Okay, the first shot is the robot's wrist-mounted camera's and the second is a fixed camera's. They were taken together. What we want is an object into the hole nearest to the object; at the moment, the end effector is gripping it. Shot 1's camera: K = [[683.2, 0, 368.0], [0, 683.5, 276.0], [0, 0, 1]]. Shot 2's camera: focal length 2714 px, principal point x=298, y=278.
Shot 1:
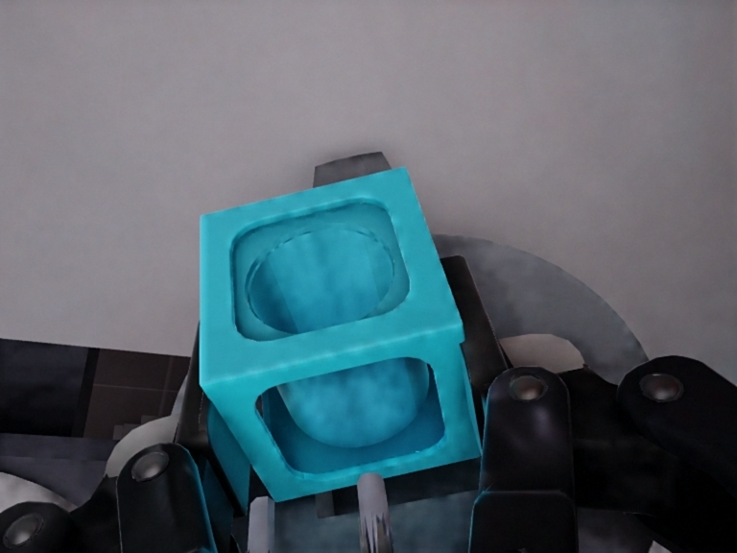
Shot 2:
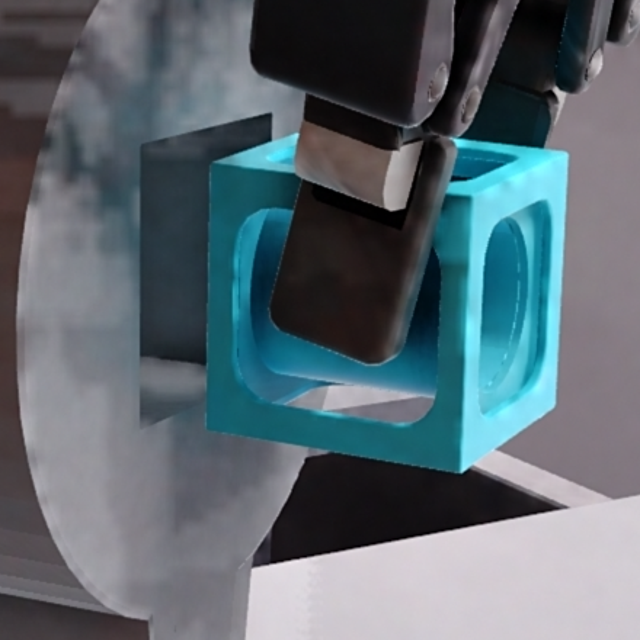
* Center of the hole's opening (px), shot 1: x=403, y=407
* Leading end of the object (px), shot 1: x=360, y=394
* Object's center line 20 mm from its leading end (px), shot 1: x=342, y=342
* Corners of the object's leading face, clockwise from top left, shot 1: x=261, y=342, x=429, y=299, x=481, y=457, x=275, y=510
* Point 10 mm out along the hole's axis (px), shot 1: x=397, y=384
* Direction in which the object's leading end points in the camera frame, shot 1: [0.18, 0.67, 0.71]
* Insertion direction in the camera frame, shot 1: [0.16, 0.66, 0.73]
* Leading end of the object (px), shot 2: x=265, y=272
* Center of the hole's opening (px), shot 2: x=208, y=265
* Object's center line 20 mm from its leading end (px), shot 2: x=375, y=287
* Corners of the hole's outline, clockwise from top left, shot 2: x=140, y=144, x=272, y=102, x=269, y=373, x=139, y=439
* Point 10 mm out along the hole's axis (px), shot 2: x=262, y=272
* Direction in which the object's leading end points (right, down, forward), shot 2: [-0.91, -0.13, 0.40]
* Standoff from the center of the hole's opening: 6 mm
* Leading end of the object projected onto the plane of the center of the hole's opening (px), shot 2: x=233, y=268
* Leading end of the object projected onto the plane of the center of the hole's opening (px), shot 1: x=364, y=408

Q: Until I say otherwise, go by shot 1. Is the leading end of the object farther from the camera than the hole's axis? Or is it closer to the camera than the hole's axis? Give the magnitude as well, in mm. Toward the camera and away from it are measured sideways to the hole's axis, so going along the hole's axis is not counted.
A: 3 mm farther

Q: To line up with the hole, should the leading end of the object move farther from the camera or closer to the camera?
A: Closer

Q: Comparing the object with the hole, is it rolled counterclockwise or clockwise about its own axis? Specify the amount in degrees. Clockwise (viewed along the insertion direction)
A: 1 deg counterclockwise

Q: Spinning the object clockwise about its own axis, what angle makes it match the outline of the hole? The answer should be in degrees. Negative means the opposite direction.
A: 1

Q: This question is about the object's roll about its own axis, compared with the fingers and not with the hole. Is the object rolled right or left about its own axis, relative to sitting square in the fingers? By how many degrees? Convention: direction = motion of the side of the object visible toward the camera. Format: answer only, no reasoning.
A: 2 deg right

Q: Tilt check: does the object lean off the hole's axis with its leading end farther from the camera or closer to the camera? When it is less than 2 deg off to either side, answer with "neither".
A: neither

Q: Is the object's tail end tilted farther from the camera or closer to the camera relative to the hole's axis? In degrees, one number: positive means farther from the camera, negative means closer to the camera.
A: 1

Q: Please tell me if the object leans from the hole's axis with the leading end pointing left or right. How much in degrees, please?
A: 1 deg right

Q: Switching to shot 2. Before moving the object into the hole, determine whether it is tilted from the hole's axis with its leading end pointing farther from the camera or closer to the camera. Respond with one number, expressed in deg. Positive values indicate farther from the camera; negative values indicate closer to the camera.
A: -2
